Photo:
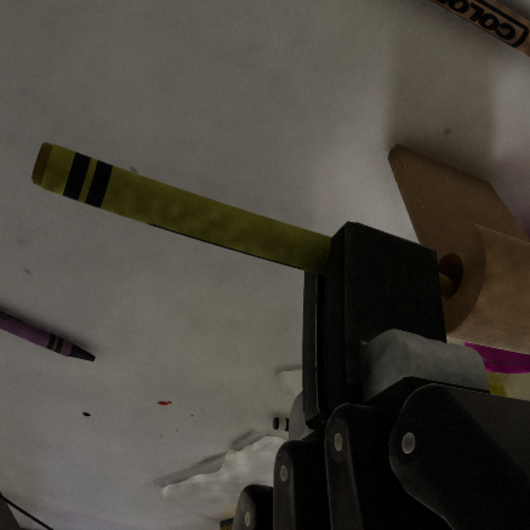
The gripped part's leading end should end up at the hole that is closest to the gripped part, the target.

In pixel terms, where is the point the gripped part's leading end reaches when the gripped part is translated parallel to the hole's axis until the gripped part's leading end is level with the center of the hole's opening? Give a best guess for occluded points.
(450, 288)
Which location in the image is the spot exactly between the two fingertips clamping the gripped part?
(368, 256)
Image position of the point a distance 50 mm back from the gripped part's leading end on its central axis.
(232, 228)
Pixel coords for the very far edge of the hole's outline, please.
(433, 273)
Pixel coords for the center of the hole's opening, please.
(447, 277)
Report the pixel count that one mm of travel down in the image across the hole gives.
4.4
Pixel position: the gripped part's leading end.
(447, 287)
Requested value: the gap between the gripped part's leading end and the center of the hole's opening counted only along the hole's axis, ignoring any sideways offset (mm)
1 mm
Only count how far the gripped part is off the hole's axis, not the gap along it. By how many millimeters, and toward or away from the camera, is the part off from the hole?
3 mm toward the camera.
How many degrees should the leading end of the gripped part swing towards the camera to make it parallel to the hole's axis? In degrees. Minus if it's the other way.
1.1
